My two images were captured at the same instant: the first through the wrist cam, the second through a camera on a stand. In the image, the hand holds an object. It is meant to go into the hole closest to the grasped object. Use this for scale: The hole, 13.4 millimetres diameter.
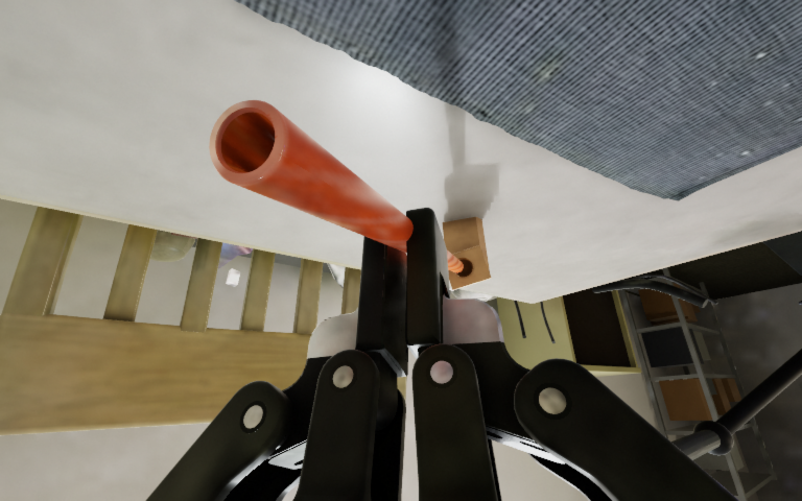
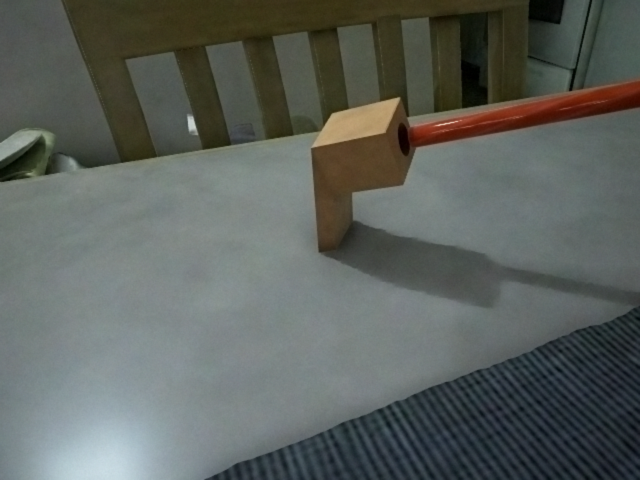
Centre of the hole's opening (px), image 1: (462, 267)
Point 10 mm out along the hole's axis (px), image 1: (462, 266)
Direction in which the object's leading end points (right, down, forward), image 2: [-0.88, 0.08, 0.47]

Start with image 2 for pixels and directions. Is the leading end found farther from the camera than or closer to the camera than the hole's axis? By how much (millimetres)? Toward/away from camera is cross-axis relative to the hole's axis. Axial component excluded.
3.7 mm farther

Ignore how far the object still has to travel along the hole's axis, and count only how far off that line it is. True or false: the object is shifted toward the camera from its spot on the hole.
False

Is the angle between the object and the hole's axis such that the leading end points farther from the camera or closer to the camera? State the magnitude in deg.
1 degree closer
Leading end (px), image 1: (457, 266)
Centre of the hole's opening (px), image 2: (404, 139)
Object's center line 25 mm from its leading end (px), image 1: (453, 264)
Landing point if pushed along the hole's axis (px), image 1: (457, 266)
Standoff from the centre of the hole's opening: 1.8 mm
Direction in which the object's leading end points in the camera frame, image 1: [0.24, 0.10, 0.97]
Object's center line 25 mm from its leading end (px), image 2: (474, 125)
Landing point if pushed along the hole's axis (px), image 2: (406, 138)
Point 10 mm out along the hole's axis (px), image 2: (428, 134)
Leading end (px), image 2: (410, 137)

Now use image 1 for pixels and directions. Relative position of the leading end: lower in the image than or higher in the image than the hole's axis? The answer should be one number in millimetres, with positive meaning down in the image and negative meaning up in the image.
-0.5

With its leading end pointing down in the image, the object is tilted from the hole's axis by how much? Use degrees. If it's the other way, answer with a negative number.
1
